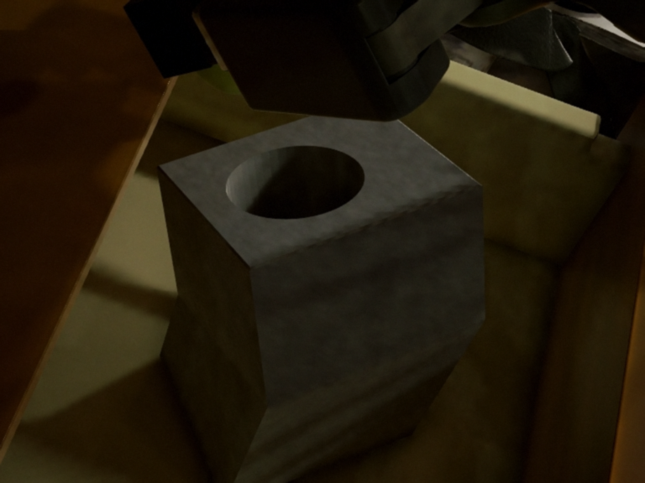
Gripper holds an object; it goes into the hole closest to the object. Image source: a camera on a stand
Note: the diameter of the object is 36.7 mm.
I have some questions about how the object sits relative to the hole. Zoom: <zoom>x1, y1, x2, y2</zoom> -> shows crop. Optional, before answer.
<zoom>20, 0, 390, 370</zoom>
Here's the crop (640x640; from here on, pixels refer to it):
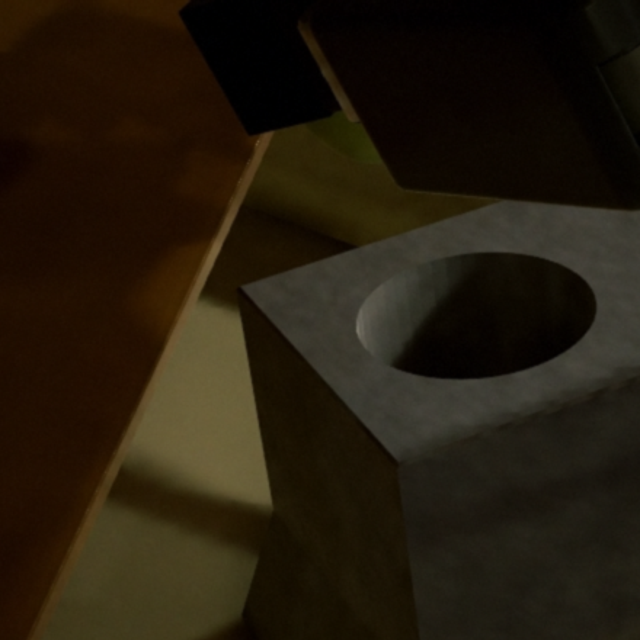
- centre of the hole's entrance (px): (476, 313)
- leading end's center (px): (378, 157)
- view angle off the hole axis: 59 deg
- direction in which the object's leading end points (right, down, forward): [0.08, 0.82, 0.57]
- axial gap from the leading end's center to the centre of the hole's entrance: 26.4 mm
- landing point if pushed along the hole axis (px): (396, 299)
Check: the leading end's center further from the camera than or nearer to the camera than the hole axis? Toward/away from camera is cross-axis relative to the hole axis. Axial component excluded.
further
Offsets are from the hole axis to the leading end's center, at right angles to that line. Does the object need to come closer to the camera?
Yes.
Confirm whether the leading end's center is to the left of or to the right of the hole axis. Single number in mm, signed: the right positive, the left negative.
-12.7
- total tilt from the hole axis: 1 deg
